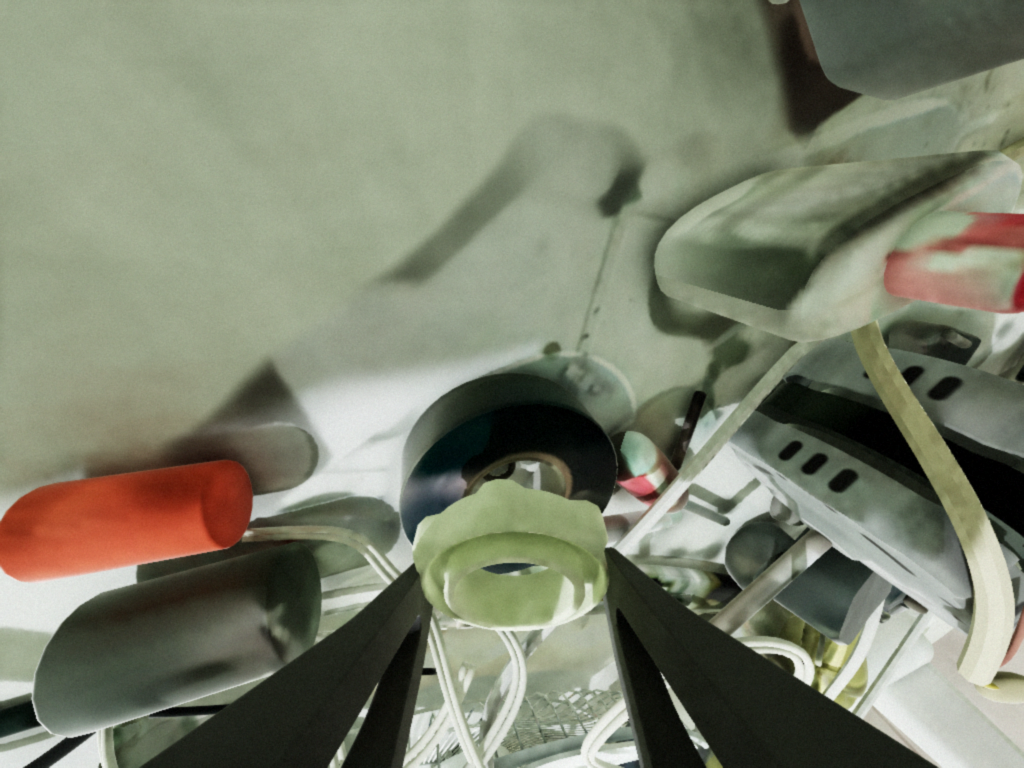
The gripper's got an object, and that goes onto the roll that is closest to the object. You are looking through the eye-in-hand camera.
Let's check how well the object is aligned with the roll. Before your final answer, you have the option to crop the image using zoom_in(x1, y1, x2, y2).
zoom_in(290, 210, 800, 720)
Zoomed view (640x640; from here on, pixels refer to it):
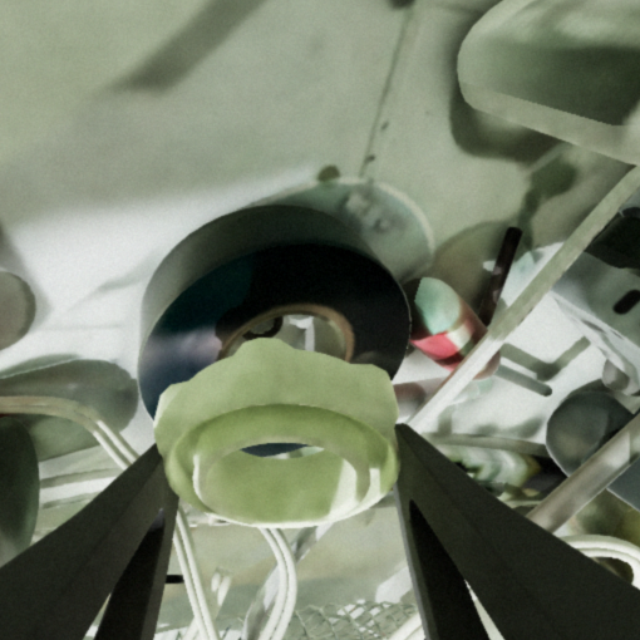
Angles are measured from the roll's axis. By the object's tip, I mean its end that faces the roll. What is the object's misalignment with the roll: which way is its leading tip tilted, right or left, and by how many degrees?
Right, 15 degrees
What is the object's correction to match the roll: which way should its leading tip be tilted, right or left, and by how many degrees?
Left, 15 degrees
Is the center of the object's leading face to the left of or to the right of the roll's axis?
left
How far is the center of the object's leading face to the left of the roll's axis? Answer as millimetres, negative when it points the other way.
5
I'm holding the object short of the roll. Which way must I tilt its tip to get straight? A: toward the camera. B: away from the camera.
B
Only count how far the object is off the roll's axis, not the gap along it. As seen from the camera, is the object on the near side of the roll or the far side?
near
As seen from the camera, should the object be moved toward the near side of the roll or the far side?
far
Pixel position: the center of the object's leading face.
(281, 420)
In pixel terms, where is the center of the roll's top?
(284, 364)
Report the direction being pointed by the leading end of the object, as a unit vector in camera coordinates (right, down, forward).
[0.00, -0.53, 0.85]
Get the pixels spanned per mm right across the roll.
3.7
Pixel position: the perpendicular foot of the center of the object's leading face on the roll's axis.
(306, 427)
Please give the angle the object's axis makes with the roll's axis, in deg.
15
